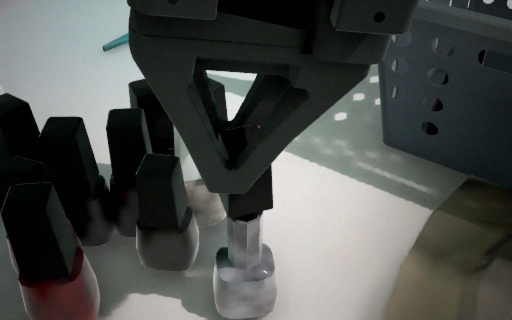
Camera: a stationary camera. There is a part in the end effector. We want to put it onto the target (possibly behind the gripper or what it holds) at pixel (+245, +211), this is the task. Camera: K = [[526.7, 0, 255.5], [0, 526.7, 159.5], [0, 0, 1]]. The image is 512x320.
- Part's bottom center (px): (244, 197)
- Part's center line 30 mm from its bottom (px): (244, 140)
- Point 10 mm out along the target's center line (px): (245, 193)
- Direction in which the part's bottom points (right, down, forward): [-0.01, 0.77, 0.64]
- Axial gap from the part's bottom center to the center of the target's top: 4.0 mm
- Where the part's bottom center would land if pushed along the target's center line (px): (244, 204)

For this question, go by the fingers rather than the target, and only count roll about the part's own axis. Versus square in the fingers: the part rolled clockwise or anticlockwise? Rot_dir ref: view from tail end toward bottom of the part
Anticlockwise

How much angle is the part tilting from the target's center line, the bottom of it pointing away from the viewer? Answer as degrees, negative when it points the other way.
0

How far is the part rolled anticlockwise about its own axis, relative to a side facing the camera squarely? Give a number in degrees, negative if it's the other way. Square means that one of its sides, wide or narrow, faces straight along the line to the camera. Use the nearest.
17

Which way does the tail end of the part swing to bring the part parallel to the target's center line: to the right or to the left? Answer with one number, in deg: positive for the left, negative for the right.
0

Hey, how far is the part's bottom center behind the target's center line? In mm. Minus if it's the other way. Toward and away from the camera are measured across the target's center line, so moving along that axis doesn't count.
4.2

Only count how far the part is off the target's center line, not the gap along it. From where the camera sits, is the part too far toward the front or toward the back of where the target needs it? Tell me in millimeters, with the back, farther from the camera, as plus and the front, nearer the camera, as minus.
+4.2 mm
